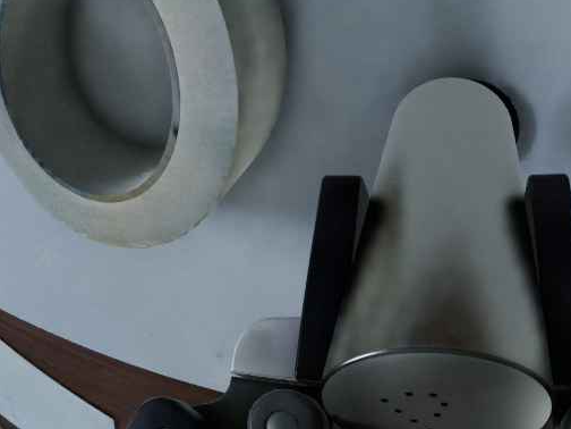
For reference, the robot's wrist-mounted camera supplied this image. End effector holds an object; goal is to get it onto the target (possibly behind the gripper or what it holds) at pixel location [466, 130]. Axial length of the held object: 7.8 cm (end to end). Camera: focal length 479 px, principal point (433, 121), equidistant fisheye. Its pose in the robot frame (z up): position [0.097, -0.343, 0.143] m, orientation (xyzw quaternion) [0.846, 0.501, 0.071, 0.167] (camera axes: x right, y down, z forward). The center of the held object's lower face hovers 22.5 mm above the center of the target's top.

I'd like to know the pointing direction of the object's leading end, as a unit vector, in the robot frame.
[-0.10, 0.06, -0.99]
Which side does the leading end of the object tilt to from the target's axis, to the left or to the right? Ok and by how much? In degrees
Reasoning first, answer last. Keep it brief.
Leading end at (452, 134)
50 mm back along its center line: (444, 273)
If it were straight, that would be at (447, 248)
The difference has a component of 3.9 px to the left
At about 5.91 px/mm, that's 3.9 / 5.91 = 0.7 mm
Its tail end leans asin(0.7 / 50) = 1° that way, so its leading end points to the right
Answer: right, 1 deg
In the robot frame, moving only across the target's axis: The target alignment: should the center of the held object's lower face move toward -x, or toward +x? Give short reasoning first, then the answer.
Move to the right ≈ 4.2 mm, along [0.46, 0.89, 0.00]
Move further from the camera ≈ 8.0 mm, along [0.89, -0.46, 0.00]
x: 4.2 × 0.46 + 8.0 × 0.89 = 9.1 mm
Answer: +x
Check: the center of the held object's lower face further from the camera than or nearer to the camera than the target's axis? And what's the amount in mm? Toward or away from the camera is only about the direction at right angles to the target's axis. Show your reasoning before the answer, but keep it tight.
Leading end at (452, 134), target at (466, 130)
Gap along the axis ≈ 22.5 mm
Pushed straight on, it lands at (452, 105)
Its miss has a component of 24.5 px nearer to the camera
Scale that way ≈ 3.07 px/mm
Offset = 24.5 / 3.07 = 8.0 mm
Answer: nearer, 8.0 mm
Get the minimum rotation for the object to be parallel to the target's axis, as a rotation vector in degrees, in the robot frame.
[-4, -5, 0]
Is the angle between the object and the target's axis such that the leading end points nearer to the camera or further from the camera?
nearer
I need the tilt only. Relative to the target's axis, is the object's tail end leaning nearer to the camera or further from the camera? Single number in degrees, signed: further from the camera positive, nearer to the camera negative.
7
